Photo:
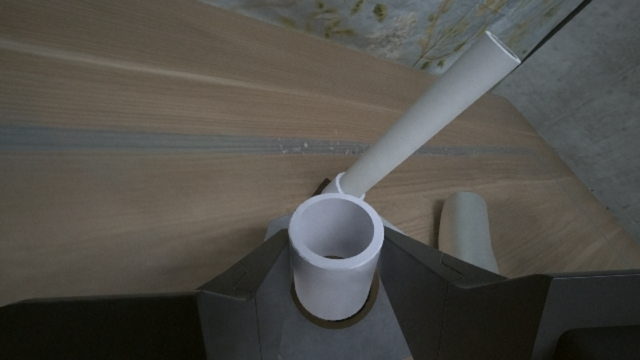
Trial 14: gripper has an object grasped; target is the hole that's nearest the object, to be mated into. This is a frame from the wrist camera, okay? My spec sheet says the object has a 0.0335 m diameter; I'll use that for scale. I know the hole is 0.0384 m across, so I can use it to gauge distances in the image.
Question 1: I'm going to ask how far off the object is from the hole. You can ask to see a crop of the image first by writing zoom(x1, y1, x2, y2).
zoom(260, 180, 440, 360)
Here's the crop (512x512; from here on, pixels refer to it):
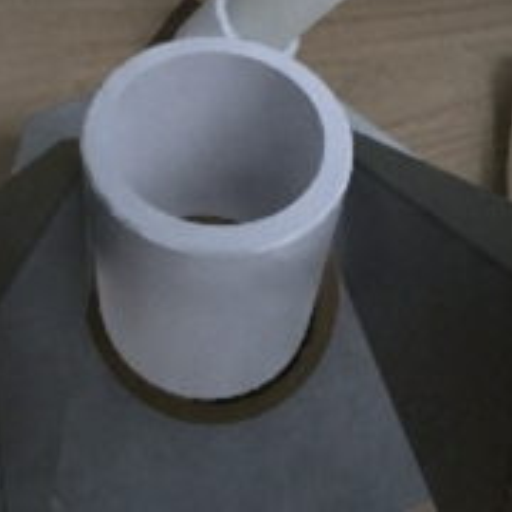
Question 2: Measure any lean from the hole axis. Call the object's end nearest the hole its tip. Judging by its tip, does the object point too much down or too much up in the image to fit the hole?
down
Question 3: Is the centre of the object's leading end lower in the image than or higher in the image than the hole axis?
Lower
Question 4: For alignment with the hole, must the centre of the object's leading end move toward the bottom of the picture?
No
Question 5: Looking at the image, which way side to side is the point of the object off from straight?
Left
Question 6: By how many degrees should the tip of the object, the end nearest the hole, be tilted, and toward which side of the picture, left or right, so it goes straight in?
7° to the right
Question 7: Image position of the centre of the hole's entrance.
[208, 277]
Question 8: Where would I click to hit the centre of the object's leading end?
[204, 288]
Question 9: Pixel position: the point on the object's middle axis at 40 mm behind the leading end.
[215, 132]
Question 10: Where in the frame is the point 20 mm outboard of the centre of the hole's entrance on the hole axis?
[199, 259]
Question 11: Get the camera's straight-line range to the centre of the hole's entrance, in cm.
13.7 cm
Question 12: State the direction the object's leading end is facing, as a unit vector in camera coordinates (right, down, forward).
[0.00, 0.74, 0.67]
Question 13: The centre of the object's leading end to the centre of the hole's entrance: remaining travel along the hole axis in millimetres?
Can't tell exactly when looking along the axis: about 2 to 16 mm. A look from the side would settle it.
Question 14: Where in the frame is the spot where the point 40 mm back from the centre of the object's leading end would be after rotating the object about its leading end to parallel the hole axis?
[177, 246]
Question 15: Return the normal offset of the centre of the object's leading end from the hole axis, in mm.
2.7 mm
